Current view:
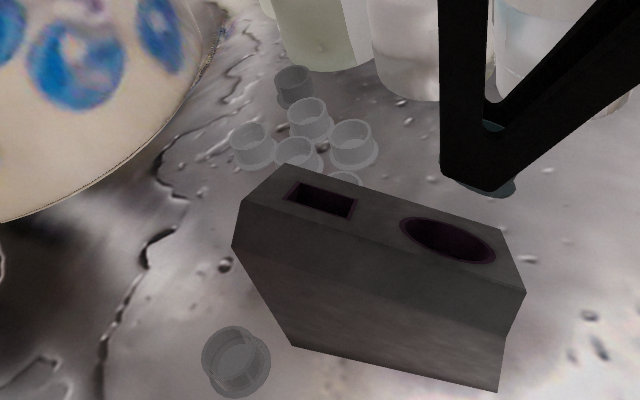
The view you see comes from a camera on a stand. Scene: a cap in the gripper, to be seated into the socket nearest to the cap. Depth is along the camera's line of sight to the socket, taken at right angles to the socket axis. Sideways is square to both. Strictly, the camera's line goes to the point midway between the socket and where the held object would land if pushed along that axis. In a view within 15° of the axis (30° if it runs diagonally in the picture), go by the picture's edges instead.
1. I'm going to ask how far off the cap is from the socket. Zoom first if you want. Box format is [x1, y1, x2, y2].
[370, 140, 540, 310]
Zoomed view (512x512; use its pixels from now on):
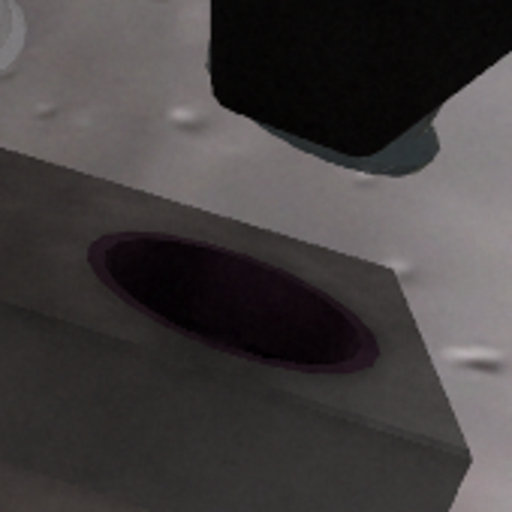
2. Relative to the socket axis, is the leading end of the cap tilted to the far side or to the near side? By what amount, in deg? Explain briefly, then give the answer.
If it were straight, the cap would be seen about 78° from end-on
It's seen about 69° from end-on
Its rear end leans 78 - 69 = 9° to the near side, so its leading end points to the far side
So: far side, 9 deg
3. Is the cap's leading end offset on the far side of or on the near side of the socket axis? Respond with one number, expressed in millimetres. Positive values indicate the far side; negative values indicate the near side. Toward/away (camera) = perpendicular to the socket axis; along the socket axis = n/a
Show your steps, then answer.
Leading end at (315, 106), socket at (231, 297)
Gap along the axis ≈ 17.3 mm
Pushed straight in, it lands at (252, 271)
Its miss has a component of 31.4 px to the far side
Scale that way ≈ 3.4 px/mm
Offset = 31.4 / 3.4 = 9.2 mm
So: 9.2
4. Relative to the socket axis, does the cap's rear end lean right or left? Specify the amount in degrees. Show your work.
Leading end at (315, 106)
10 mm back along its center line: (368, 13)
If it were straight, that would be at (354, 4)
The difference has a component of 16.1 px right
At about 11.52 px/mm, that's 16.1 / 11.52 = 1.4 mm
Its rear end leans asin(1.4 / 10) = 8° that way, so its leading end points left
So: right, 8 deg
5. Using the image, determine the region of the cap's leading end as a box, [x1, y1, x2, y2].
[201, 40, 431, 179]
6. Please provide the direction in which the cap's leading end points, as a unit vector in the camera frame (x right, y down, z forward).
[-0.32, 0.80, 0.51]
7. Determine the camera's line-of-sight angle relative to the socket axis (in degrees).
71 deg
